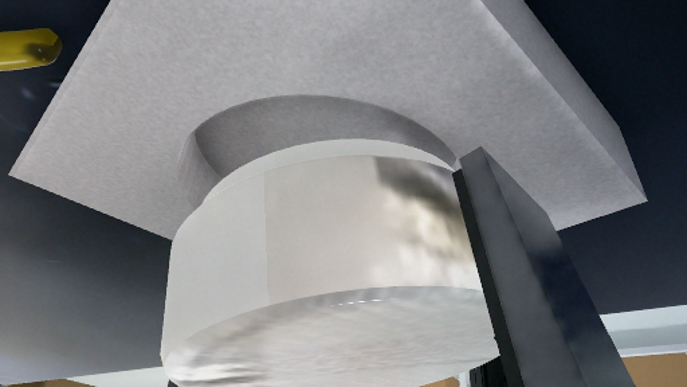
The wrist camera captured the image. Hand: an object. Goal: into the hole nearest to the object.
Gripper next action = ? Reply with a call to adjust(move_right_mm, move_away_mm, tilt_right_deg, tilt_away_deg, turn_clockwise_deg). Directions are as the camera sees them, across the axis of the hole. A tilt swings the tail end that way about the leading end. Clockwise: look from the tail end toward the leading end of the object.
adjust(-3.9, 5.1, -10, 2, 0)

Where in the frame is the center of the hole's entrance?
(321, 199)

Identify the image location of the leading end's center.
(334, 229)

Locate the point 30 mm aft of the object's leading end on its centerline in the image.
(351, 360)

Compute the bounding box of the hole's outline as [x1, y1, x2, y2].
[177, 94, 464, 262]

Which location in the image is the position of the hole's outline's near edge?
(328, 95)

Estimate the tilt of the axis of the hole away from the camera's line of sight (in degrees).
57 degrees

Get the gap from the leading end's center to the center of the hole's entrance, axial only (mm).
11 mm

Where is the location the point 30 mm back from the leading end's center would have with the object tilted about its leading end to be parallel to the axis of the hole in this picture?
(324, 361)

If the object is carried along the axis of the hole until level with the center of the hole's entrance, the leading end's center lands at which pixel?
(337, 189)
